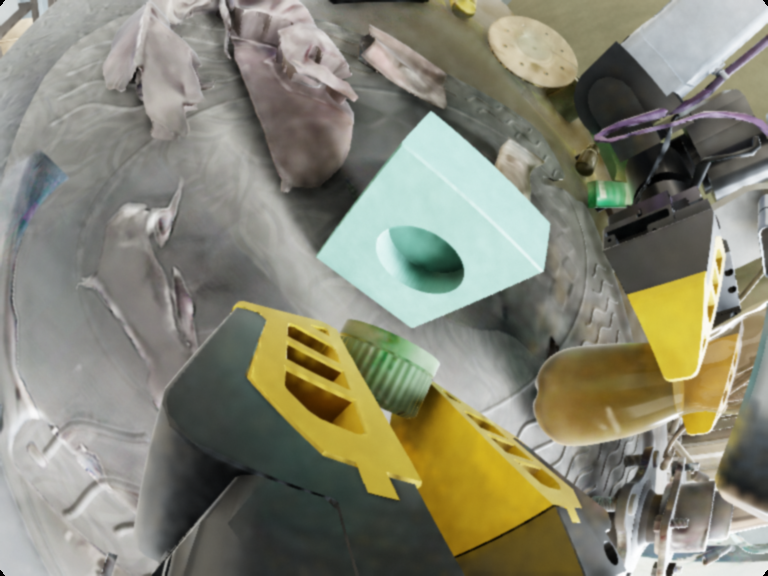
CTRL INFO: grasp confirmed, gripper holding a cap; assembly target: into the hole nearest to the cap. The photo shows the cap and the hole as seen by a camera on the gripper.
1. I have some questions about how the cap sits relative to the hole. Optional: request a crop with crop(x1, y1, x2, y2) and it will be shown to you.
crop(300, 180, 540, 420)
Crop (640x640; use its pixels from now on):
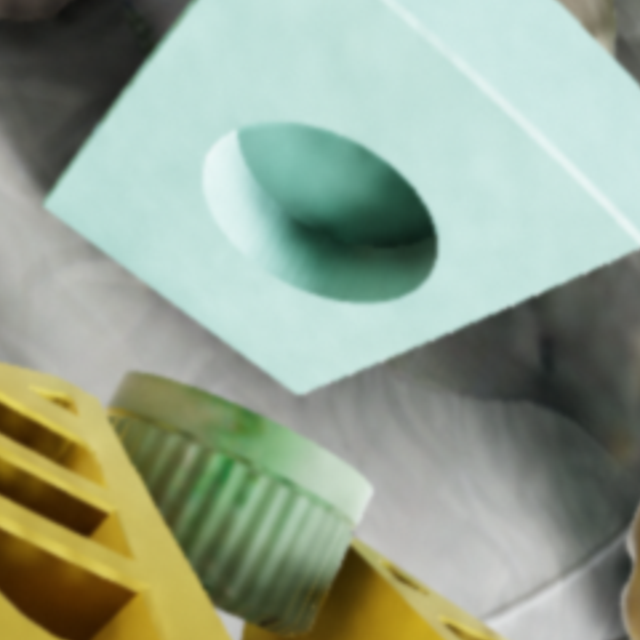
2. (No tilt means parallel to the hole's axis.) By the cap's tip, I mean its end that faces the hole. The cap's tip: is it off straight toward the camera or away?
Toward, by 14°.
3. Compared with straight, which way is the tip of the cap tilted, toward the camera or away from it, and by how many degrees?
Toward the camera, 14°
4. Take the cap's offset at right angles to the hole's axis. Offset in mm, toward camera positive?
-1 mm
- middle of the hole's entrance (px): (316, 220)
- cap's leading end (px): (245, 437)
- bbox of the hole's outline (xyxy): [202, 122, 438, 303]
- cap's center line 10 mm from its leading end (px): (203, 524)
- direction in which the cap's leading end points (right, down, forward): [0.43, -0.85, 0.31]
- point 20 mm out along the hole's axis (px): (248, 350)
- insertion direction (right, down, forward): [0.42, -0.74, 0.52]
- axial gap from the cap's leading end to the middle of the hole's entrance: 29 mm
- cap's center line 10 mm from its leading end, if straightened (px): (203, 519)
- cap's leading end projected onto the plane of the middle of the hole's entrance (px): (342, 240)
